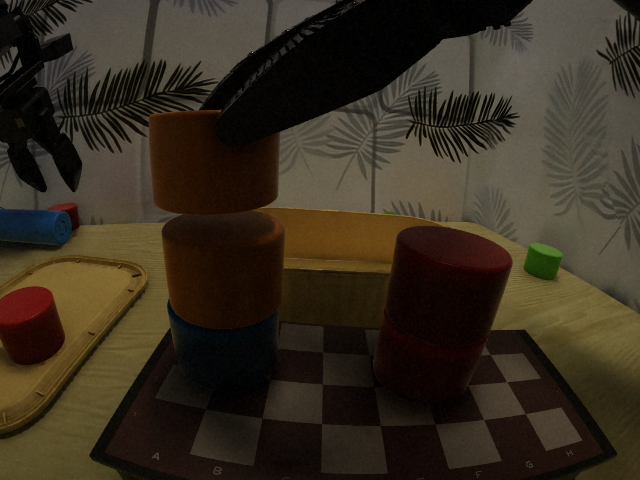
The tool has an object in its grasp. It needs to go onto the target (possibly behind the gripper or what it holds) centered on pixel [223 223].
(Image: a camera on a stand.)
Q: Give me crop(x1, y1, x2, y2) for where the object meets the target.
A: crop(70, 30, 340, 300)
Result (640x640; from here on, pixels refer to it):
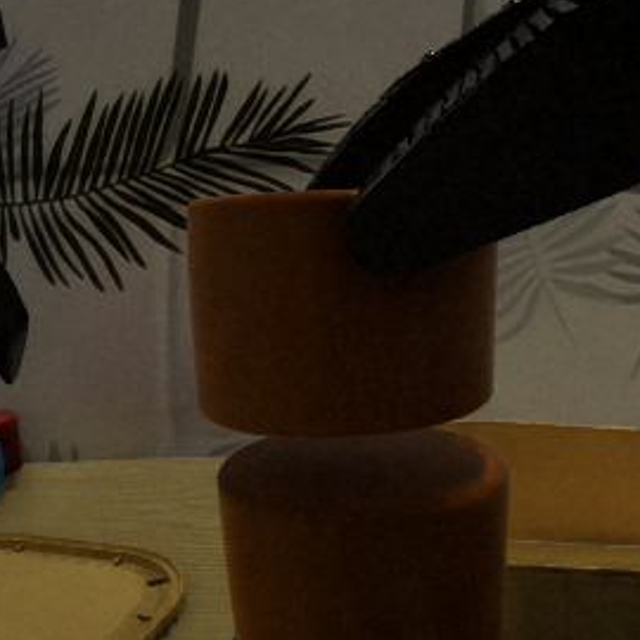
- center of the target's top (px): [363, 459]
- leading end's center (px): [345, 398]
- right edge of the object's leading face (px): [490, 393]
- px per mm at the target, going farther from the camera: 1.7
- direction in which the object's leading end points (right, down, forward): [-0.06, 0.93, 0.36]
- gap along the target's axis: 11.0 mm
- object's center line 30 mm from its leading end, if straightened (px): [347, 230]
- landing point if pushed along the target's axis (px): [346, 456]

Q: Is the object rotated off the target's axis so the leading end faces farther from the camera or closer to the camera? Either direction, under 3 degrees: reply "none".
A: none

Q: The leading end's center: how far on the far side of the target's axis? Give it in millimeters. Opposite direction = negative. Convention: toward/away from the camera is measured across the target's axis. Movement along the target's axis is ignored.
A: +1.9
